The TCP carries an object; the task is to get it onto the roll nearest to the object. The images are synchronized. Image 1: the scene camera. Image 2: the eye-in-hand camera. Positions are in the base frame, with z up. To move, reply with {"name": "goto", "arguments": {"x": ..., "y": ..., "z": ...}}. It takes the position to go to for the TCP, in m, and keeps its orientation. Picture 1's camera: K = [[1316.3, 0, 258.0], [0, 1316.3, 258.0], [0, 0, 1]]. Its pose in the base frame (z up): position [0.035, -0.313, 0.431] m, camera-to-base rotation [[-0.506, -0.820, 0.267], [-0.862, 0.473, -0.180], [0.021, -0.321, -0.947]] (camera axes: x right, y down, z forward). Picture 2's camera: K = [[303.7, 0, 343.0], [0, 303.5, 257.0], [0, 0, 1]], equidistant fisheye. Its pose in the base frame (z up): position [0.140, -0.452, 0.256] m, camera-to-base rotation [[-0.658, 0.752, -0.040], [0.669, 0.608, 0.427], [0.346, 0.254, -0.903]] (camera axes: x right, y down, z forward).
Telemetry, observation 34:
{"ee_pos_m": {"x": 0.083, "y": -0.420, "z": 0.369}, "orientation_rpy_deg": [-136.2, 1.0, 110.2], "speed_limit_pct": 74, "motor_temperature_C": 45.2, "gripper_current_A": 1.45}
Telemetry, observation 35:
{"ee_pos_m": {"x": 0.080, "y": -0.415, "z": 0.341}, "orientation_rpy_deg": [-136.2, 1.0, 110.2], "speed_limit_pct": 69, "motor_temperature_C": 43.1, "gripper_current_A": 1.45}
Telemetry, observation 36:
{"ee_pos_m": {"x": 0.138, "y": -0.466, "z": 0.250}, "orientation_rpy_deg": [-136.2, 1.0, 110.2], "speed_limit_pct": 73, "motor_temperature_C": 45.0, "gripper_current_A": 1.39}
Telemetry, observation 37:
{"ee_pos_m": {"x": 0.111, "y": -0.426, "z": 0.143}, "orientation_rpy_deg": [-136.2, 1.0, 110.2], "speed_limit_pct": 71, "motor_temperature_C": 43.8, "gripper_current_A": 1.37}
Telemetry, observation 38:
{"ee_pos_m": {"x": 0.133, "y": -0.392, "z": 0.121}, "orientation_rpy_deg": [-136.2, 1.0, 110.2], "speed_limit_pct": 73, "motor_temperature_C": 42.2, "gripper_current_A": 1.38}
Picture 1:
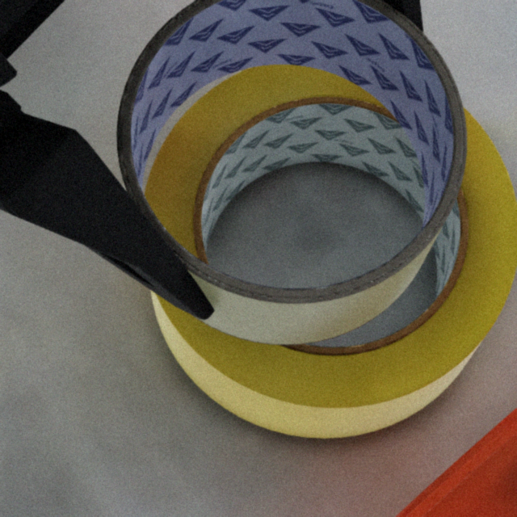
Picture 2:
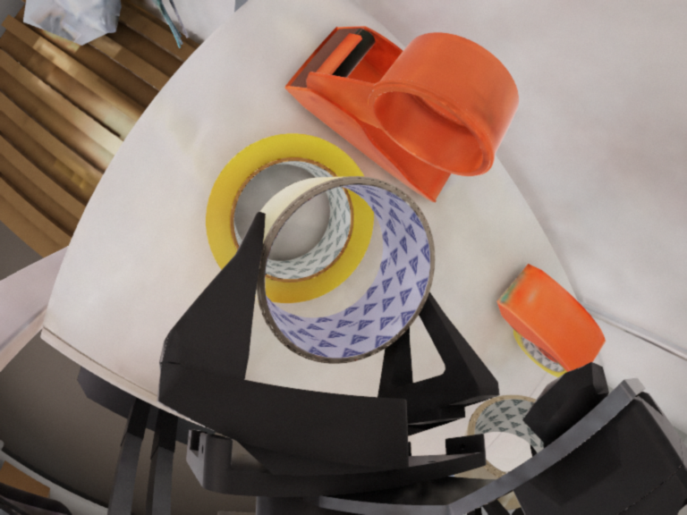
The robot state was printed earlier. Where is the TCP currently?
{"x": 0.133, "y": -0.392, "z": 0.121}

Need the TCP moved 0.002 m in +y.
{"name": "goto", "arguments": {"x": 0.133, "y": -0.390, "z": 0.121}}

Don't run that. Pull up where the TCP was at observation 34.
{"x": 0.083, "y": -0.420, "z": 0.369}
